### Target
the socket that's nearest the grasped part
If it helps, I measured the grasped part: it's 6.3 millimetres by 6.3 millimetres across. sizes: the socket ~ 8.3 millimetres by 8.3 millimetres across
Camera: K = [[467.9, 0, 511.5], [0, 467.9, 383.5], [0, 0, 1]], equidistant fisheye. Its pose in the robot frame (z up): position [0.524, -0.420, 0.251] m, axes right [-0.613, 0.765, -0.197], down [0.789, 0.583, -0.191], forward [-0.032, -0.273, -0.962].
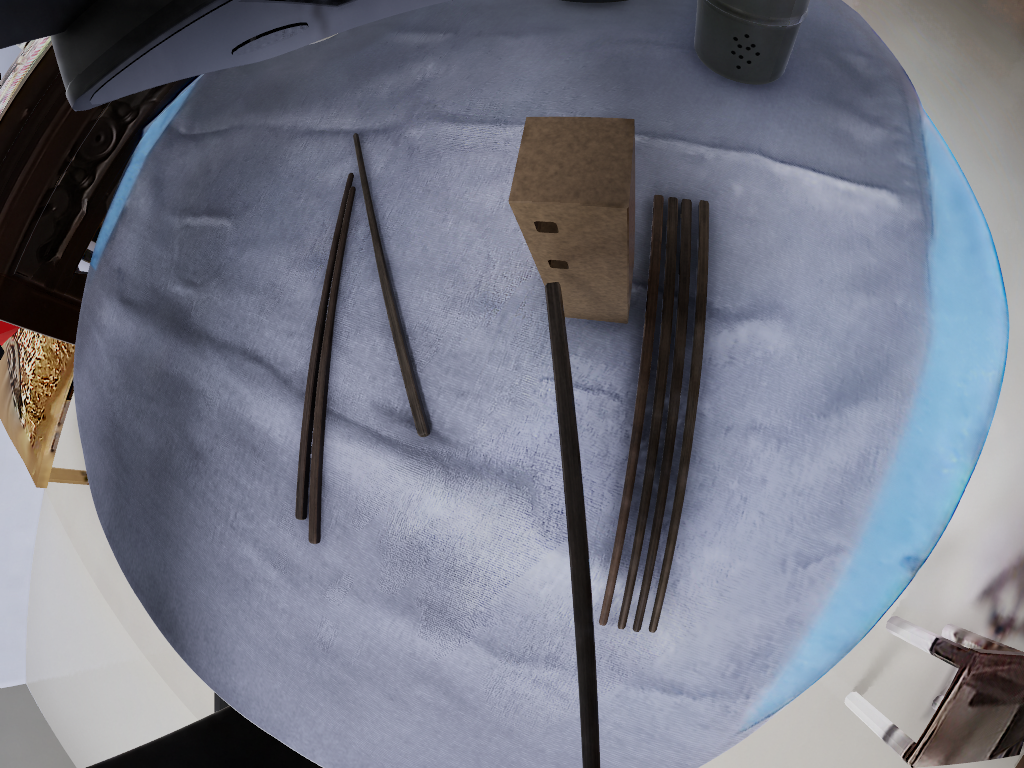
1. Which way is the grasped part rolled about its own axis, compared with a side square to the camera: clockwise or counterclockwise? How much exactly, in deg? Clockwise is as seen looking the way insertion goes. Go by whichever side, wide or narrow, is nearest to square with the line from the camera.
Hard to tell from this view: somewhere between 12 degrees clockwise and 19 degrees counterclockwise. A closer look or another angle would help.
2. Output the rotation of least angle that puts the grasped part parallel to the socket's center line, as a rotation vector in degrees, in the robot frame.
[-7, 13, -15]
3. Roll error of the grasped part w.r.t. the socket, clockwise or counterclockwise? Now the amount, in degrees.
Unclear from this view: probably between 6 degrees clockwise and 24 degrees counterclockwise. I'd look again from closer, or from another side.
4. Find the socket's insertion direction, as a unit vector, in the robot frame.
[-0.88, -0.48, 0.00]
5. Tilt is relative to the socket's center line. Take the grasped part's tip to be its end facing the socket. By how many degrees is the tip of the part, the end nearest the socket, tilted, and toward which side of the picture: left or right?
12° to the left
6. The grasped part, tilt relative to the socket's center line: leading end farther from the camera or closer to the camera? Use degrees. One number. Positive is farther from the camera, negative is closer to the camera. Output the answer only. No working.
+17
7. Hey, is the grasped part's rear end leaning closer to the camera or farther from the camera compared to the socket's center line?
closer
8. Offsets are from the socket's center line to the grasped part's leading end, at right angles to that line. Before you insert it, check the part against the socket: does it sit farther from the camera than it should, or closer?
Closer
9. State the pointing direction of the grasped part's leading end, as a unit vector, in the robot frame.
[-0.69, -0.68, -0.25]
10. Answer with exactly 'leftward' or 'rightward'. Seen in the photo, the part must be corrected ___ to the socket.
rightward
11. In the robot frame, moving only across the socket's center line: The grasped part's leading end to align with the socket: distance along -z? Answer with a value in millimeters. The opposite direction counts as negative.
+8
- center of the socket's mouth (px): [558, 264]
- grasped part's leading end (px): [552, 285]
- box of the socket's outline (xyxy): [547, 259, 569, 269]
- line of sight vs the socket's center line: 65 degrees
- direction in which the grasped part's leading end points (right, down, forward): [-0.04, -0.89, 0.45]
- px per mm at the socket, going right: 2.4
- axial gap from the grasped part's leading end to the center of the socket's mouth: 13 mm
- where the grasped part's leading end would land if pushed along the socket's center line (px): [557, 256]
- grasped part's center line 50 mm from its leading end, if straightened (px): [533, 408]
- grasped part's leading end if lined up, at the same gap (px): [554, 292]
